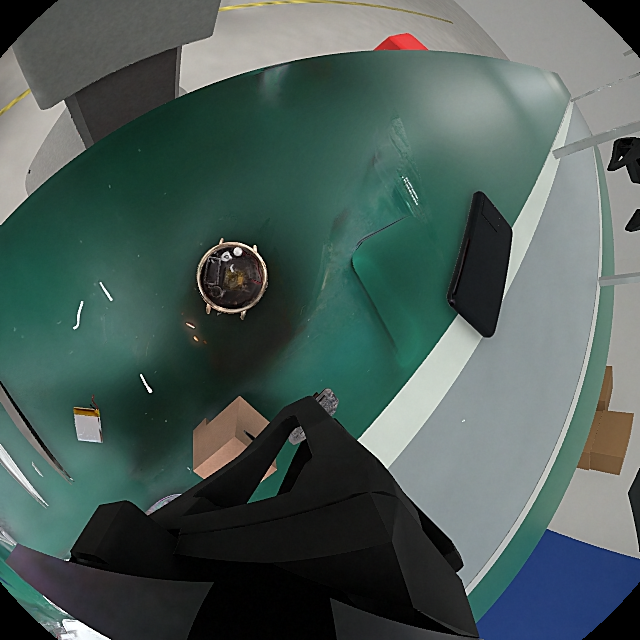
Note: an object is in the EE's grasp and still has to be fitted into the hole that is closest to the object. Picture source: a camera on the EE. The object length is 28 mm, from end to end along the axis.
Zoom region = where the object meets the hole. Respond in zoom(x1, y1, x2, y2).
zoom(220, 390, 370, 540)
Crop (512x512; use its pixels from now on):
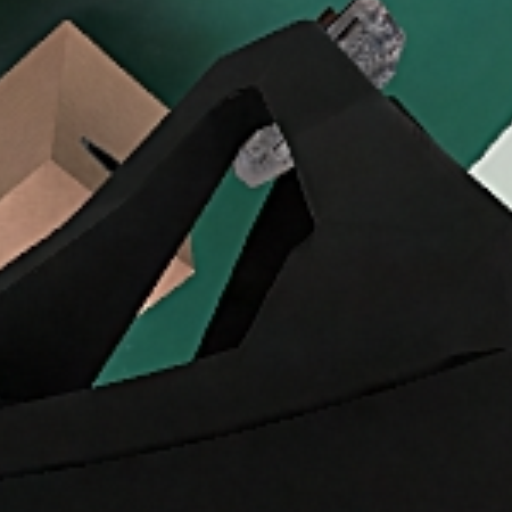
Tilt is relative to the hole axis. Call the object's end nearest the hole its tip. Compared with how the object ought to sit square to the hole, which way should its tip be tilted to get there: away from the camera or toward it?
Away from the camera
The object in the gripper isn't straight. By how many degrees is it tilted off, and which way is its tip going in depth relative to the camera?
11°, tip toward the camera
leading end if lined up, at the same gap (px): (210, 109)
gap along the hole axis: 16 mm
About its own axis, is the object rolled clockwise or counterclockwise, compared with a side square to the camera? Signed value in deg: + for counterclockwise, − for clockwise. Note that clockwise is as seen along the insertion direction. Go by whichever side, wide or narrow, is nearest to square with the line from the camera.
30
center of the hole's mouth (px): (127, 177)
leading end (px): (239, 178)
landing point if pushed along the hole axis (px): (149, 249)
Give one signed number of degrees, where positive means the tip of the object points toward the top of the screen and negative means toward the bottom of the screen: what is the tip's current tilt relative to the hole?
-7
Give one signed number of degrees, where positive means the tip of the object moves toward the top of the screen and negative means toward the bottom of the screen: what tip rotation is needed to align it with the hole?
7
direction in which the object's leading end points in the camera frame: [-0.67, 0.70, -0.25]
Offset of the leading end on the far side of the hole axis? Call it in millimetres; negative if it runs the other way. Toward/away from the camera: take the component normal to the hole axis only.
-10
